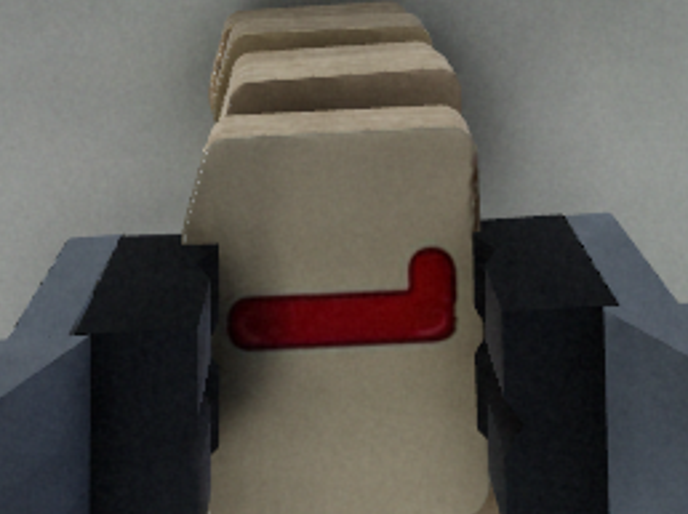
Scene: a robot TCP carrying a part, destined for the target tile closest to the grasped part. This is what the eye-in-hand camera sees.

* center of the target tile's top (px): [342, 233]
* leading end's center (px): [334, 290]
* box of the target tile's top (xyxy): [215, 67, 469, 400]
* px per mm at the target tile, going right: 9.0
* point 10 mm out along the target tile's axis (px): [352, 293]
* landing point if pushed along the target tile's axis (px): [327, 238]
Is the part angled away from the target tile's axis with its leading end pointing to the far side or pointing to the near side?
far side
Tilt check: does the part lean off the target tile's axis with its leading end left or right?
right
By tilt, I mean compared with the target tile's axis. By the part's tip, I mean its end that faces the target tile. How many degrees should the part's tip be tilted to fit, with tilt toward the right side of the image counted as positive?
-3.6°
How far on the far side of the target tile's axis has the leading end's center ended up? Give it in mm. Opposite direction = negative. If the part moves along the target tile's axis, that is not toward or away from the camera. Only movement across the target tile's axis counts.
0.2
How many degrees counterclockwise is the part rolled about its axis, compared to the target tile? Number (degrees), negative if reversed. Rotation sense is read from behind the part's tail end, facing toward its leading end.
-0.1
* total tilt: 6.0 deg
